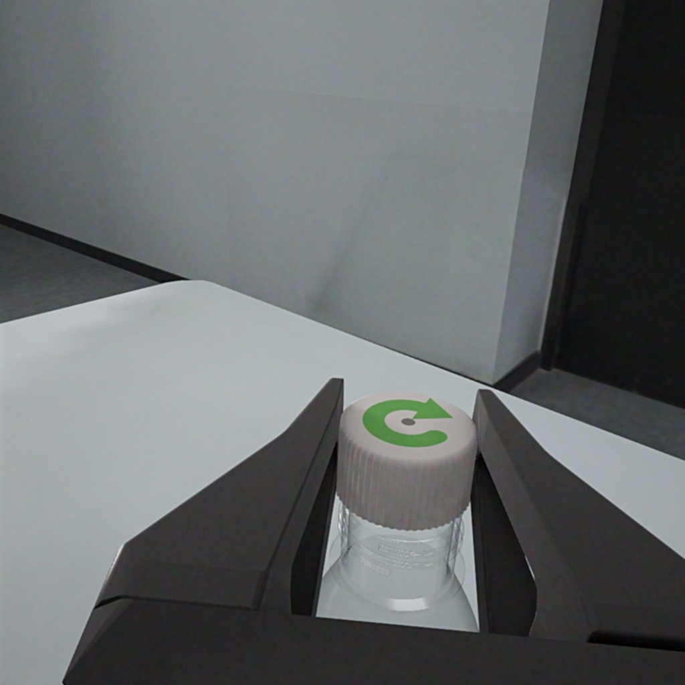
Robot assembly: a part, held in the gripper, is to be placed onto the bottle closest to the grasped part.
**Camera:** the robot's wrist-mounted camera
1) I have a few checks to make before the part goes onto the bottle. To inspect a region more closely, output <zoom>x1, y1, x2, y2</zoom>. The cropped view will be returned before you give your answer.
<zoom>270, 380, 500, 610</zoom>
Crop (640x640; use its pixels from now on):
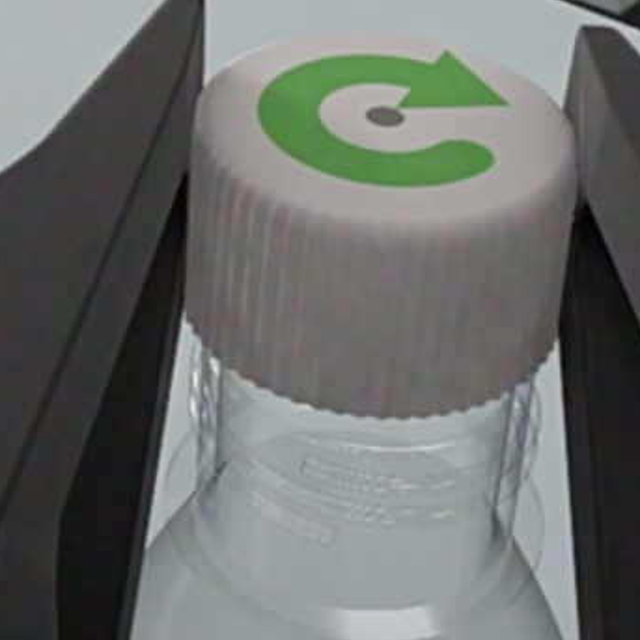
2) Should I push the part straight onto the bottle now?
No. Move the part 0.15 cm to the near side. Then push it straight on.
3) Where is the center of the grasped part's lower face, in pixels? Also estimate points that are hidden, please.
[367, 293]
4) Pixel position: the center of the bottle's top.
[368, 342]
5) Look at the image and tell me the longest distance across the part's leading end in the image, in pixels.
385
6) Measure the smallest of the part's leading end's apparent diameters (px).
227
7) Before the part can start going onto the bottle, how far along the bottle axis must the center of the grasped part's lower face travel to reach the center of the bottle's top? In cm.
0.38 cm
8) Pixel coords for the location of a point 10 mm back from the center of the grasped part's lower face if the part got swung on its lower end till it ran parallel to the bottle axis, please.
[377, 190]
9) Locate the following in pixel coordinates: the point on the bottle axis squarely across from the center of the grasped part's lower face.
[372, 304]
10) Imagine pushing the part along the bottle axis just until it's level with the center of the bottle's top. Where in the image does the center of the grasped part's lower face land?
[364, 330]
